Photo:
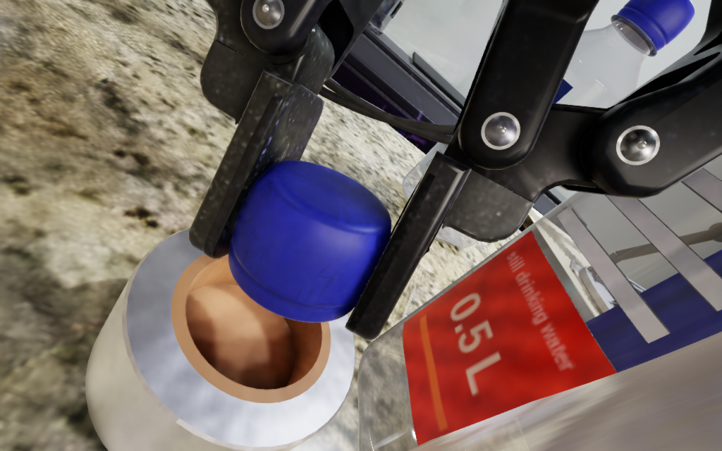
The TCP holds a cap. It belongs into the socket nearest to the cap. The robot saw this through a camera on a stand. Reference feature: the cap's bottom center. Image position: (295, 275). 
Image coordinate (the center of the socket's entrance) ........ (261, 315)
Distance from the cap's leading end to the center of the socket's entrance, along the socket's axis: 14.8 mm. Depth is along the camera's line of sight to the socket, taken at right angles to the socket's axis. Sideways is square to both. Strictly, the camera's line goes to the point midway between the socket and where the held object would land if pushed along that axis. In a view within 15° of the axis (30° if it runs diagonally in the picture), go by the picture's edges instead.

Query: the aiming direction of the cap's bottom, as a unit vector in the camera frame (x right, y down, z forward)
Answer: [-0.42, 0.80, 0.42]

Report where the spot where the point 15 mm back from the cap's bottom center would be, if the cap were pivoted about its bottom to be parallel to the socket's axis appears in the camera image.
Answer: (333, 234)

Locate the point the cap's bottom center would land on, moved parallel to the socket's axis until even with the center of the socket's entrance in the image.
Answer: (263, 308)

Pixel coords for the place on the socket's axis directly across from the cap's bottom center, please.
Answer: (293, 281)

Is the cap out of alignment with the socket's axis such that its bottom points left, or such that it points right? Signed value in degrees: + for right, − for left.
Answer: 15.0

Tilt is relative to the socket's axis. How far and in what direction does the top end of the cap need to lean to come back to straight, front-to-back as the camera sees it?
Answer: 4.0° toward the camera

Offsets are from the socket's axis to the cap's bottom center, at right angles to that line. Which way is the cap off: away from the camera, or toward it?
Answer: away

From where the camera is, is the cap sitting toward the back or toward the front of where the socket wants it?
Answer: back
